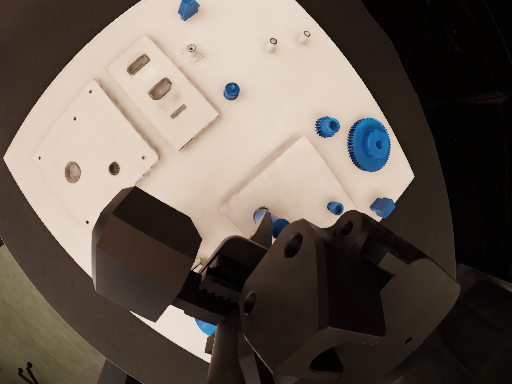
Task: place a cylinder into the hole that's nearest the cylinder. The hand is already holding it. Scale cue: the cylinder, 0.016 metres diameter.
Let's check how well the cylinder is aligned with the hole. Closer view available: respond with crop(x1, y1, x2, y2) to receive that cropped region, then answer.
crop(220, 190, 320, 290)
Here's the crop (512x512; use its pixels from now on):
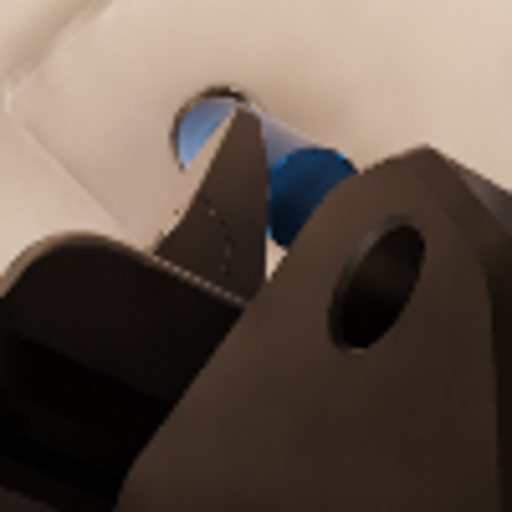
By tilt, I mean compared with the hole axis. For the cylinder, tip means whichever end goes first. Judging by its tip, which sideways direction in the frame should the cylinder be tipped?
Right
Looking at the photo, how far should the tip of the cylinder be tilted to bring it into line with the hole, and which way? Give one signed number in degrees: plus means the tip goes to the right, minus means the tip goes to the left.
2°
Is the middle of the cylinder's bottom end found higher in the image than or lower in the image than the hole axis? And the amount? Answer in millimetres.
lower, 0.6 mm
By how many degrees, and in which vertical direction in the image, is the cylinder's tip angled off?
5° down
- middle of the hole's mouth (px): (218, 134)
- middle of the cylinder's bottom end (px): (218, 140)
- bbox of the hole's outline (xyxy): [171, 88, 263, 179]
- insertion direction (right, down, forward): [-0.21, -0.15, 0.97]
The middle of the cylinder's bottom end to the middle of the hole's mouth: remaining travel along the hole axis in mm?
Hard to tell from this far: probably 0 to 10 mm. A closer look would help.
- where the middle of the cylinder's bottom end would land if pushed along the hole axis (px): (217, 138)
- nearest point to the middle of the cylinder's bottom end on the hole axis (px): (219, 136)
